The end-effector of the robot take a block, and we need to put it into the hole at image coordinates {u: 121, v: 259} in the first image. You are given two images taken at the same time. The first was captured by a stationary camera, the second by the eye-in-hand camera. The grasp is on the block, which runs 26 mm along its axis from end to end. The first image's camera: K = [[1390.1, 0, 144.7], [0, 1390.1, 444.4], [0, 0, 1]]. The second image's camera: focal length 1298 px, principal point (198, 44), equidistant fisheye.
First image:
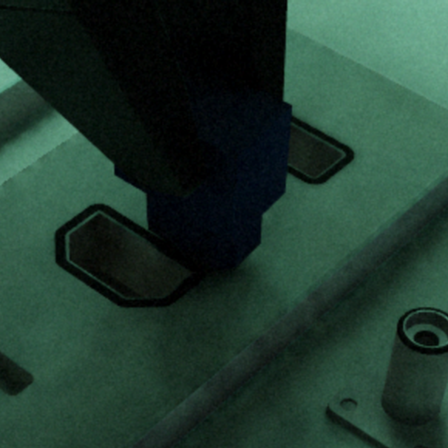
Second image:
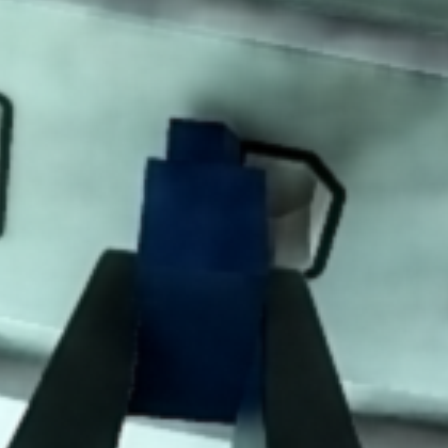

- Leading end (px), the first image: (198, 233)
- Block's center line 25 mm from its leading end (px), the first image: (199, 103)
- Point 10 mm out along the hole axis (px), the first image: (121, 208)
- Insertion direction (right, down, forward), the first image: [-0.01, 0.62, 0.79]
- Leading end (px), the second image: (198, 180)
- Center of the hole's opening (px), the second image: (275, 223)
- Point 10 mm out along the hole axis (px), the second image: (269, 282)
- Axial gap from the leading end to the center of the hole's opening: 2.6 mm
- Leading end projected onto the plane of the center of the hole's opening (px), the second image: (200, 166)
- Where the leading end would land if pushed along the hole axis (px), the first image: (198, 246)
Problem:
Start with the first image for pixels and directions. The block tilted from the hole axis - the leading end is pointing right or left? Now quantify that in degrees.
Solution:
Right, 2°
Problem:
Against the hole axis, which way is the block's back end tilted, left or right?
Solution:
Left
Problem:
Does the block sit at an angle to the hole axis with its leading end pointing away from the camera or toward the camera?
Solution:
Away
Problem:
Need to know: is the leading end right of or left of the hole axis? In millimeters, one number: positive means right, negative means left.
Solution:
+11.2
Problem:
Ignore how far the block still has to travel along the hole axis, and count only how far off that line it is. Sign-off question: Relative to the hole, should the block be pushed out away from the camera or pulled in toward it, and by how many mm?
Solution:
In toward the camera, 3.2 mm
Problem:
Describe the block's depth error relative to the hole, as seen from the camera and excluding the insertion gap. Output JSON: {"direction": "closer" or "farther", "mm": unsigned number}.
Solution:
{"direction": "farther", "mm": 3.2}
